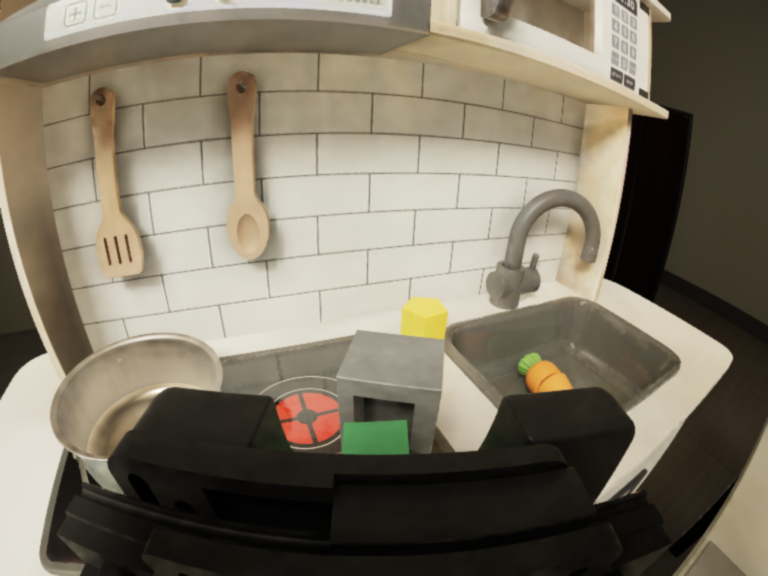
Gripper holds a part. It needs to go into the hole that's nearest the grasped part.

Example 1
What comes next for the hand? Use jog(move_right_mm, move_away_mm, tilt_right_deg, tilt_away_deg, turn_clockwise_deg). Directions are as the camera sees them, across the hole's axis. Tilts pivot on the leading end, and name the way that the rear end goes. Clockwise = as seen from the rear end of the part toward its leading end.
jog(0.2, 0.2, -12, -11, 5)
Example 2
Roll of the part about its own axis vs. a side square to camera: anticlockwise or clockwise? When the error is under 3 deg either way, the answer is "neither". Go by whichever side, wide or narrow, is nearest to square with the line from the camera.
anticlockwise
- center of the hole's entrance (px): (382, 429)
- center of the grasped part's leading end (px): (378, 442)
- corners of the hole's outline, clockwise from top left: (353, 395), (414, 403), (408, 458), (355, 450)
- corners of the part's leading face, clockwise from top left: (343, 422), (406, 419), (408, 459), (355, 461)
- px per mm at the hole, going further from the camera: 1.4
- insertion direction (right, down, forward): [0.17, -0.42, 0.89]
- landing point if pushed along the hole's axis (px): (382, 429)
